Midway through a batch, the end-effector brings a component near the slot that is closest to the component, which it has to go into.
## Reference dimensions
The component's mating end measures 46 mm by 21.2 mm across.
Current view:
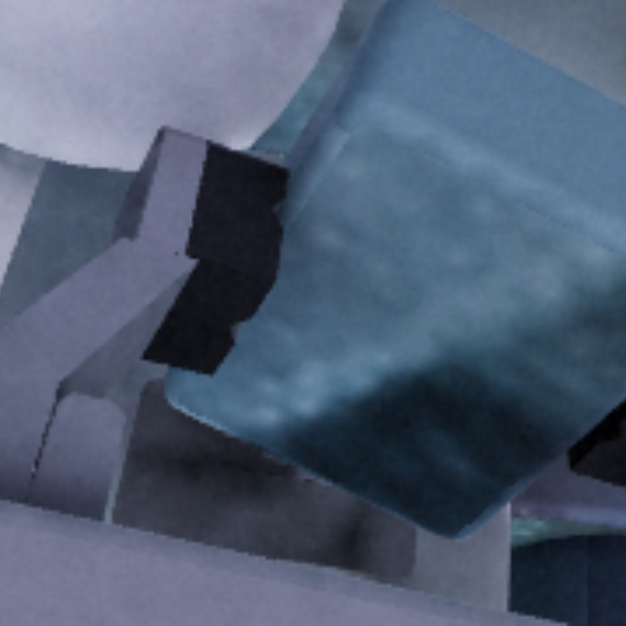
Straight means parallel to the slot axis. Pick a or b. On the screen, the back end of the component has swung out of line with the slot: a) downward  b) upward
b
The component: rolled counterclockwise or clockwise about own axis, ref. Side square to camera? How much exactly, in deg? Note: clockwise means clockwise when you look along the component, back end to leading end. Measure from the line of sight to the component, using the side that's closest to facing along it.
18 degrees counterclockwise
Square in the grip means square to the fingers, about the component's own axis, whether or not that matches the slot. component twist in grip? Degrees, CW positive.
+13°
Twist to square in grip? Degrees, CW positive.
-13°
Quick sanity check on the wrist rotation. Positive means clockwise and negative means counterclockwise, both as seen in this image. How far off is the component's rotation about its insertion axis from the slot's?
13°
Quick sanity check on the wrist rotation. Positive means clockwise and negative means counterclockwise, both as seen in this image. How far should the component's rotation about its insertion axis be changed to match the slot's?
-13°
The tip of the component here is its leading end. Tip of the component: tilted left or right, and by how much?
Left by 7°
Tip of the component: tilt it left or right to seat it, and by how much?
Right by 7°
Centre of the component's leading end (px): (329, 410)
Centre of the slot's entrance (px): (277, 476)
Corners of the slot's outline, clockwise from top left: (145, 375), (424, 429), (413, 580), (106, 531)
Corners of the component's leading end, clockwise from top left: (216, 282), (480, 414), (453, 550), (156, 405)
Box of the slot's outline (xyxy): [106, 375, 424, 580]
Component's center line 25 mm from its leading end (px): (407, 312)
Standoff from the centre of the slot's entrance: 32 mm
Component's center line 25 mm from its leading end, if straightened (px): (385, 342)
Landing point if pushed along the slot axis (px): (275, 478)
